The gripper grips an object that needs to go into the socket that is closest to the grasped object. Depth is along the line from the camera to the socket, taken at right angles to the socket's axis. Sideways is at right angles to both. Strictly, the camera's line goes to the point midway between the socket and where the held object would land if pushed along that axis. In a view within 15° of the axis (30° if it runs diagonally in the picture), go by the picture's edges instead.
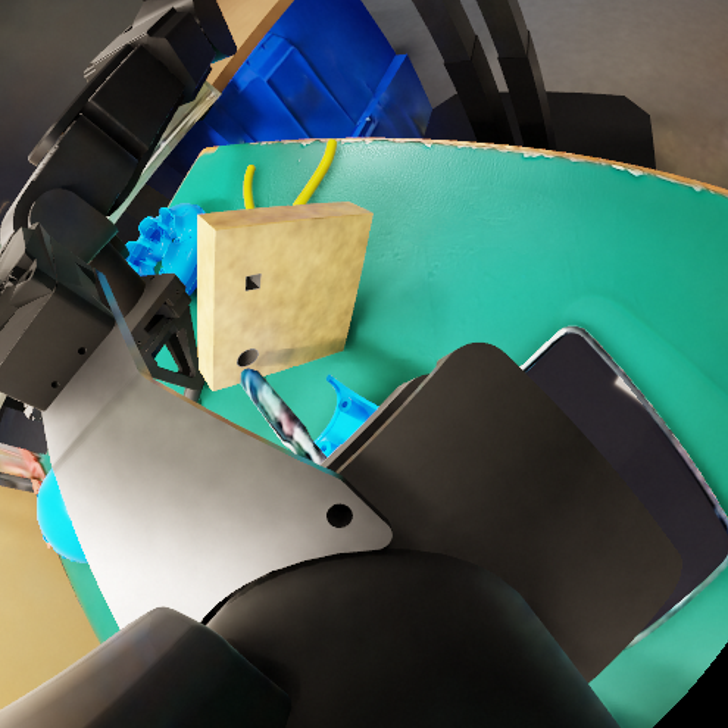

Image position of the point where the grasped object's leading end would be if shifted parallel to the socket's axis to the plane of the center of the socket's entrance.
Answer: (236, 360)
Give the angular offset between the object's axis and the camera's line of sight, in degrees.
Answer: 49°
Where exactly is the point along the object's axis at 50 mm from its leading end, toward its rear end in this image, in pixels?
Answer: (294, 434)
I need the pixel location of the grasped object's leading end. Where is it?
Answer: (245, 372)
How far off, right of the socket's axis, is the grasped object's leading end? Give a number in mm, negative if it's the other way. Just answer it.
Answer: -6
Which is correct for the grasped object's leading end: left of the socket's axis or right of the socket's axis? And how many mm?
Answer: Left, 6 mm
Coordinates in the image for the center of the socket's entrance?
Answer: (247, 357)
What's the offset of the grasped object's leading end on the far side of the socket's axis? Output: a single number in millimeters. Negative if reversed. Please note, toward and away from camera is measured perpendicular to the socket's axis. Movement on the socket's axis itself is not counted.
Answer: -4
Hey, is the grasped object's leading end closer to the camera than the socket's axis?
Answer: Yes
